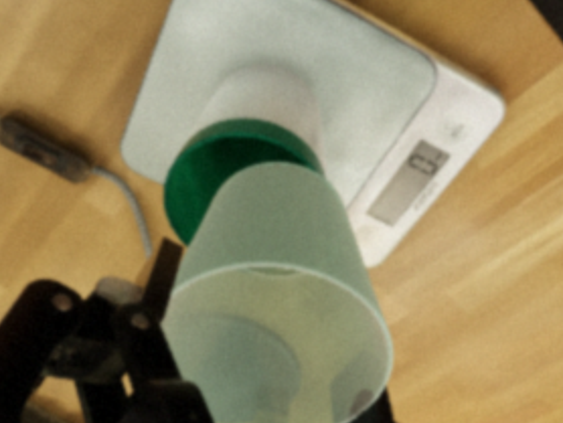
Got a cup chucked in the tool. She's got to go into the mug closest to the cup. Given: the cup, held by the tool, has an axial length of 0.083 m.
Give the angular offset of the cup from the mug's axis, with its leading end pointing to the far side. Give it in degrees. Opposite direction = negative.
3
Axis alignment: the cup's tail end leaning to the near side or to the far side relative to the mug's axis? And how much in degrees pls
Near side, 3°
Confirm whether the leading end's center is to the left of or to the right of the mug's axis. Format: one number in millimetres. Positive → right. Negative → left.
15.4
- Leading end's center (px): x=278, y=222
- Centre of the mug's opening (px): x=244, y=209
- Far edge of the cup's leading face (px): x=267, y=274
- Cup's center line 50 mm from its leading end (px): x=272, y=295
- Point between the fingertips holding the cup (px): x=265, y=303
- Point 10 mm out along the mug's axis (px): x=241, y=221
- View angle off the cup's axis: 32°
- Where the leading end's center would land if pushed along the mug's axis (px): x=279, y=210
